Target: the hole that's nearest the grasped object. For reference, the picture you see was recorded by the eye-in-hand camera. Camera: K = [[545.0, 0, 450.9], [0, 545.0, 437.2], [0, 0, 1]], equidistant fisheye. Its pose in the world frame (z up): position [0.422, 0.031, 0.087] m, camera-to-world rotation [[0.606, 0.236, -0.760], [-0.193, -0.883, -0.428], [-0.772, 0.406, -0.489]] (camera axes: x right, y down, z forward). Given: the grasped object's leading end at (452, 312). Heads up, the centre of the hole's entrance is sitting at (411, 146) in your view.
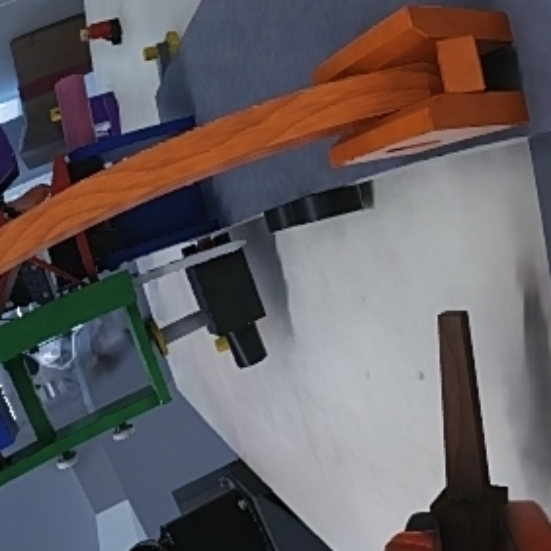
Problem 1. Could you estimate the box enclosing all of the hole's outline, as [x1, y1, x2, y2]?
[385, 139, 436, 152]
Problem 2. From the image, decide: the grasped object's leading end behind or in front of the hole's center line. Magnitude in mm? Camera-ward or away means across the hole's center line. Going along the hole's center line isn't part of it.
Hard to tell from this view: probably between 3 mm in front and 15 mm behind. A closer look or another angle would help.
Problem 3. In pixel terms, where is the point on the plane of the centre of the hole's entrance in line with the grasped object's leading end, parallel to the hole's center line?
(415, 145)
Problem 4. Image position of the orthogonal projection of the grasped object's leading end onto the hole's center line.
(449, 314)
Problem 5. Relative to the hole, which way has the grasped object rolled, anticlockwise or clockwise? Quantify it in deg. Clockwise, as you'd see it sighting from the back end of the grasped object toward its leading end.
Can't tell exactly from this view: probably between 8° anticlockwise and 39° anticlockwise. I'd look again from closer, or from another side.
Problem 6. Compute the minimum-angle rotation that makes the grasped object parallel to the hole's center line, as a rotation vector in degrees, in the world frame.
[6, 0, 3]
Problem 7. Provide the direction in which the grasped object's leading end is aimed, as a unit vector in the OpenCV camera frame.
[-0.09, -0.91, -0.41]
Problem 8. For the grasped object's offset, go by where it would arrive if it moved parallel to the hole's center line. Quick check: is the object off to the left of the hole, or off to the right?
It's off to the right.
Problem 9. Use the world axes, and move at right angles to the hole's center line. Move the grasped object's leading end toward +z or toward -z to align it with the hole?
+z
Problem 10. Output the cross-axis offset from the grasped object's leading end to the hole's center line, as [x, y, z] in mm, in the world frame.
[0.9, 0.0, 1.4]
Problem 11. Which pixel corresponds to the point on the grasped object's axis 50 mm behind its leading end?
(472, 533)
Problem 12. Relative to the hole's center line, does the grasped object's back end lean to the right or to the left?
left
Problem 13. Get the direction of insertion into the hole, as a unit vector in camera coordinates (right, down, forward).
[-0.21, -0.88, -0.44]
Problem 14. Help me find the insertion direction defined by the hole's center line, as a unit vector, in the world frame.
[0.00, 1.00, 0.02]
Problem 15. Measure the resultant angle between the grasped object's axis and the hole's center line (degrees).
7°
